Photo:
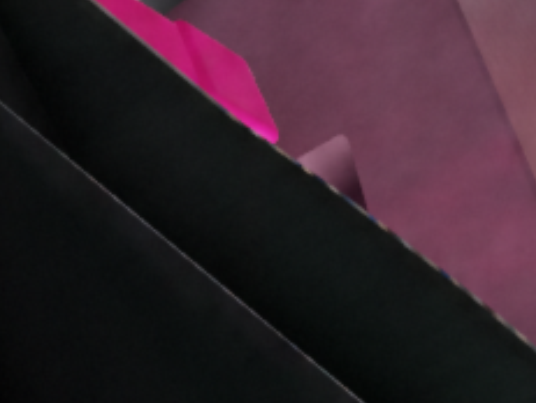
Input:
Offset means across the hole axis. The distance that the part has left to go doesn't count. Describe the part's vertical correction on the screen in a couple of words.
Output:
Move it down
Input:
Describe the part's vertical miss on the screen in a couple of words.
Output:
Too far up
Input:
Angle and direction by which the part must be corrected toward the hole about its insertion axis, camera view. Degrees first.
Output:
8.5° clockwise
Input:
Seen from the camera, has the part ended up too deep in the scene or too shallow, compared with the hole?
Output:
Too deep
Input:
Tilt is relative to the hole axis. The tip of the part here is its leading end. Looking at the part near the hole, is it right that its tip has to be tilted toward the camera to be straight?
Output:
Yes
